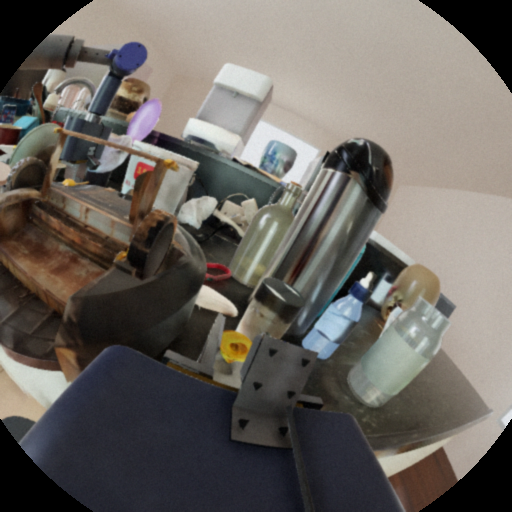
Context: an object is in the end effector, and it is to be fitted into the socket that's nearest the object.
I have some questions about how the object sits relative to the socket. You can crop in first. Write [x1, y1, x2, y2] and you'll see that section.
[180, 320, 280, 420]
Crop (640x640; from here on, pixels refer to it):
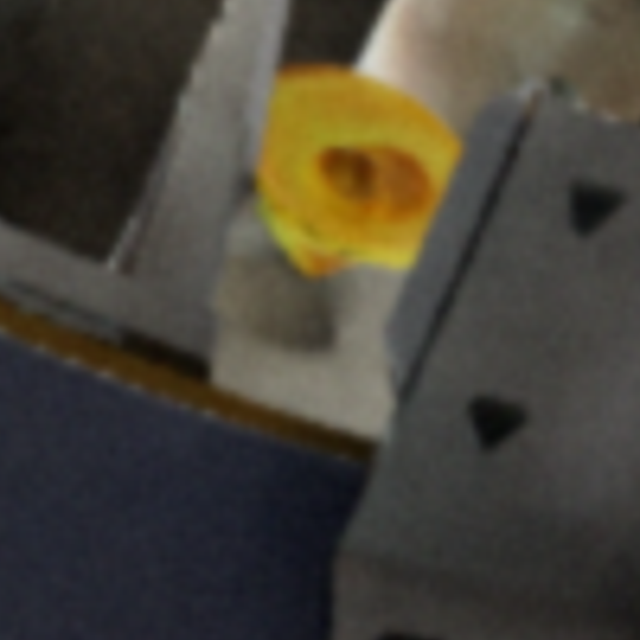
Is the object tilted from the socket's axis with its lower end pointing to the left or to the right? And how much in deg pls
0.7° right
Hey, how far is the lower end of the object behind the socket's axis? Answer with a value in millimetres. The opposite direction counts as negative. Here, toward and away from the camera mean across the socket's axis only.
-5
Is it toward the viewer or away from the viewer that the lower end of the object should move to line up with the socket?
Away
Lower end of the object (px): (317, 231)
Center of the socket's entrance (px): (284, 284)
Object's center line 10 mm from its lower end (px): (343, 189)
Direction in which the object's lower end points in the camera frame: [-0.44, 0.85, 0.28]
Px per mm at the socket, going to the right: 6.4
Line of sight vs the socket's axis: 42.7°
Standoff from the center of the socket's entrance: 19 mm
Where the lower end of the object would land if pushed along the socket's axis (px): (269, 303)
